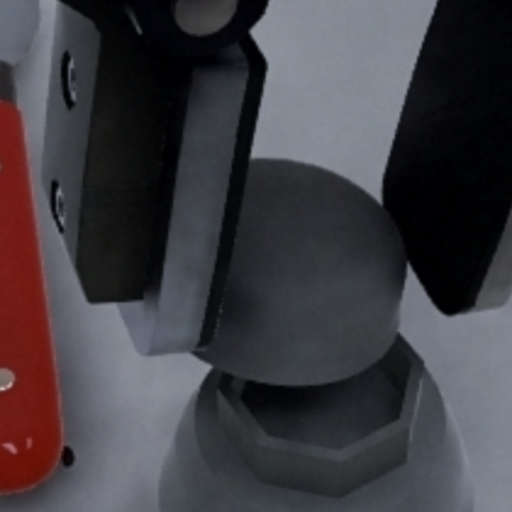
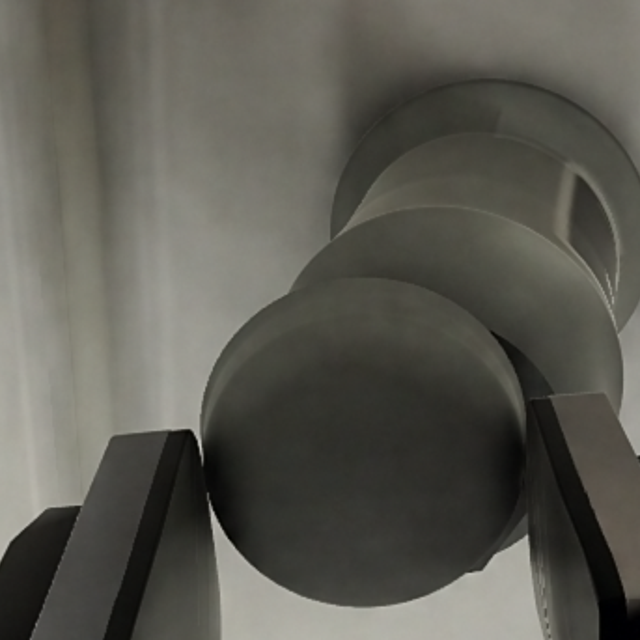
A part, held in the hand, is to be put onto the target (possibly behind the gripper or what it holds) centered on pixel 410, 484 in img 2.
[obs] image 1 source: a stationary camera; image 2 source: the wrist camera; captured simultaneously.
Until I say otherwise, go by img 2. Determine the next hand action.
Swing the part's tail end 10° left and 7° to the far side, pivoting on its leading end. Move the part 6 mm right and 7 mm to the far side. Then slide it straight on.
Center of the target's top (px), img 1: (322, 374)
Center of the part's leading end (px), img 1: (273, 291)
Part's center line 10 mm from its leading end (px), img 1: (290, 224)
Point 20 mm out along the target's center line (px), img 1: (328, 257)
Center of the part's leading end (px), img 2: (363, 433)
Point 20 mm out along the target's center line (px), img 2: (371, 601)
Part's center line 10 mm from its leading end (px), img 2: (364, 483)
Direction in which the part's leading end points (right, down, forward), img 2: [-0.03, -0.47, 0.88]
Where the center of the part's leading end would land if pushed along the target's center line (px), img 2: (376, 403)
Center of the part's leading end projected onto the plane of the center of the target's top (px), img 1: (273, 325)
